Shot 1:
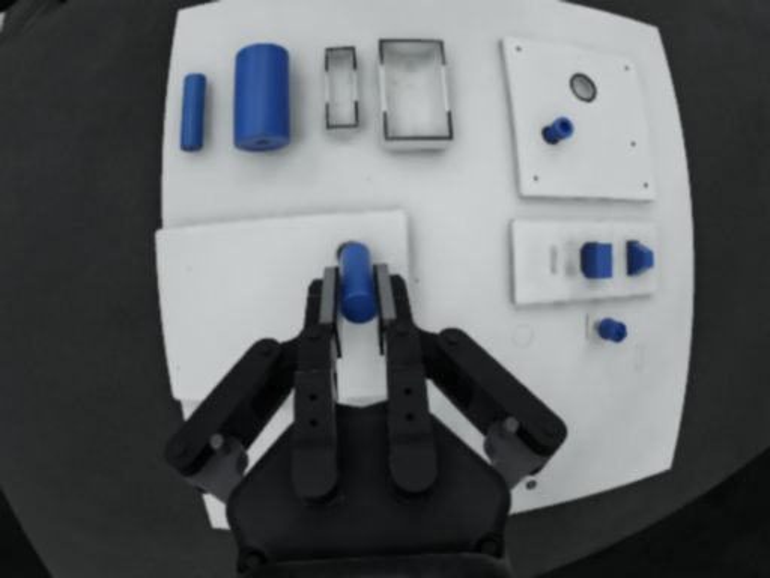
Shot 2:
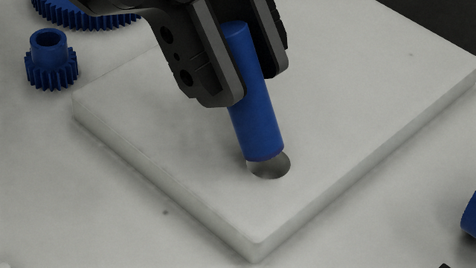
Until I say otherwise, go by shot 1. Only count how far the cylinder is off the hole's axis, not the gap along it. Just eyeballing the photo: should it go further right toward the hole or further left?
It should go further left.

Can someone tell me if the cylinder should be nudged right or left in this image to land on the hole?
It should be nudged left.

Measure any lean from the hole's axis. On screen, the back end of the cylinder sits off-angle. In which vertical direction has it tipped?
Down

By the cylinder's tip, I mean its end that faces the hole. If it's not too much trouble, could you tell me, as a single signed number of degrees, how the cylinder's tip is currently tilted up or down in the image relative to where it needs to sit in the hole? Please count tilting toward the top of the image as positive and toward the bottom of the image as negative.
+26.5°

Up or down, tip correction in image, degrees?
Down 26.5°

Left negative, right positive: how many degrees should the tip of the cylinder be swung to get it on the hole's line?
2.7°

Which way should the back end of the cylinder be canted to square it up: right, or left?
It should be canted left.
